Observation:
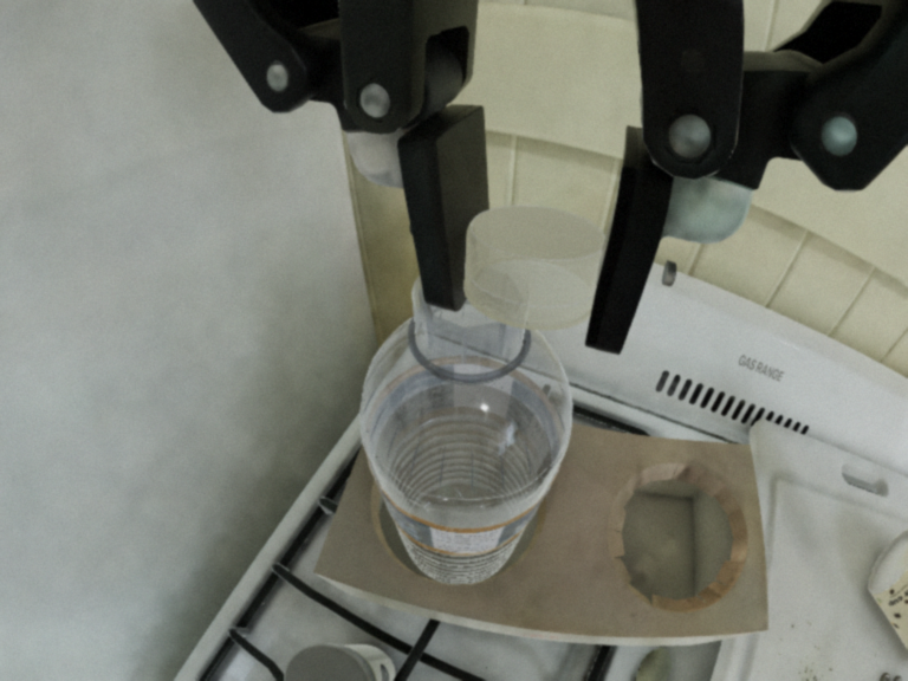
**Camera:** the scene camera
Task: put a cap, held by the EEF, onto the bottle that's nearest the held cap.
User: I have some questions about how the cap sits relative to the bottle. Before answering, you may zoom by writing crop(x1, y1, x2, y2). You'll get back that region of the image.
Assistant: crop(280, 110, 600, 430)
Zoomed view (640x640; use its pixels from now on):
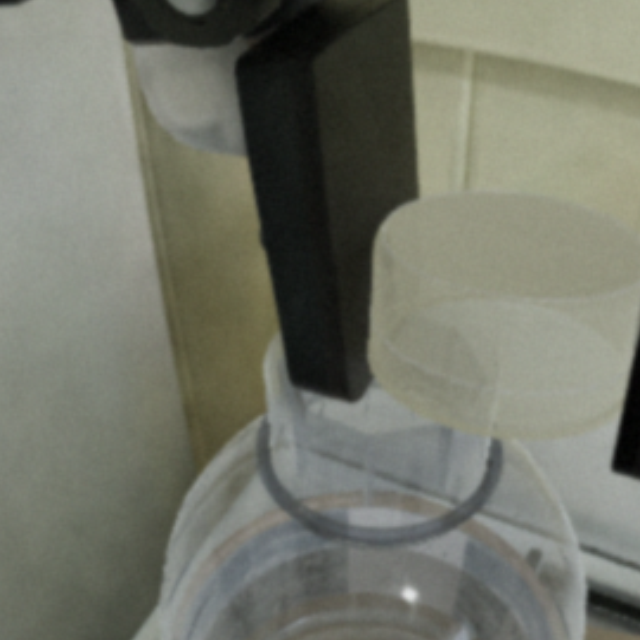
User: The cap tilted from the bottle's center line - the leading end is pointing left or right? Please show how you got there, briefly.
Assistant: Leading end at [504, 356]
10 mm back along its center line: [515, 267]
If it were straight, that would be at [518, 274]
The difference has a component of 2.9 px left
At about 10.66 px/mm, that's 2.9 / 10.66 = 0.3 mm
Its back end leans asin(0.3 / 10) = 2° that way, so its leading end points right
Answer: right
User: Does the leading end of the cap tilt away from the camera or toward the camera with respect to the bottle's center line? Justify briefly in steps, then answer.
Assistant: If it were straight, the cap would be seen about 51° from end-on
It's seen about 59° from end-on
Its back end leans 59 - 51 = 8° away from the camera, so its leading end points toward the camera
Answer: toward
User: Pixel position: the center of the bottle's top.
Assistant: [382, 370]
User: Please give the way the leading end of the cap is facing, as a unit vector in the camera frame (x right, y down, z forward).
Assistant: [0.01, 0.77, 0.64]
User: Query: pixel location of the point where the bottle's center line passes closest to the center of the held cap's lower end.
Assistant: [383, 342]
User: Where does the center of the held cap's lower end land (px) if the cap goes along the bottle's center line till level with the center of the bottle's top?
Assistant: [500, 384]
